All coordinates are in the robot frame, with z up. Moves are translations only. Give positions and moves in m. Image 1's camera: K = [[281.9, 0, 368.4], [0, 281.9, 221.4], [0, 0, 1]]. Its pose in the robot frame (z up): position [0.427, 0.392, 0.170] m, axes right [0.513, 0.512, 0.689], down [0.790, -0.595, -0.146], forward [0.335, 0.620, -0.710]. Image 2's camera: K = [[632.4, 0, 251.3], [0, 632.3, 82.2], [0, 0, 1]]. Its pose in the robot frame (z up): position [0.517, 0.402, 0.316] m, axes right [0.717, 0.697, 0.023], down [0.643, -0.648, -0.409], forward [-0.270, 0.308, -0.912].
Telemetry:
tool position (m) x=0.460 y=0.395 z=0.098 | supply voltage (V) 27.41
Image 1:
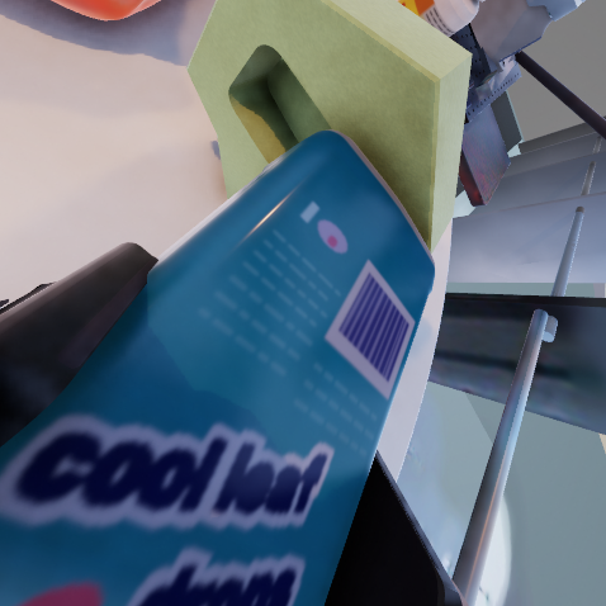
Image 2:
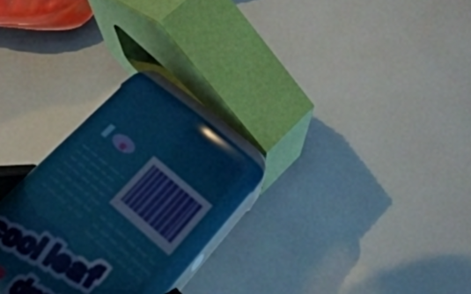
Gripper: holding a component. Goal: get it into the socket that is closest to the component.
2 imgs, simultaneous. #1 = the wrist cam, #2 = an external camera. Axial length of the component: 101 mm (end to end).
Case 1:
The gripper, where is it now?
x=0.460 y=0.395 z=0.098
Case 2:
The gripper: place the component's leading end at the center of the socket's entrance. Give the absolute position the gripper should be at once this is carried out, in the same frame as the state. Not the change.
x=0.436 y=0.399 z=0.081
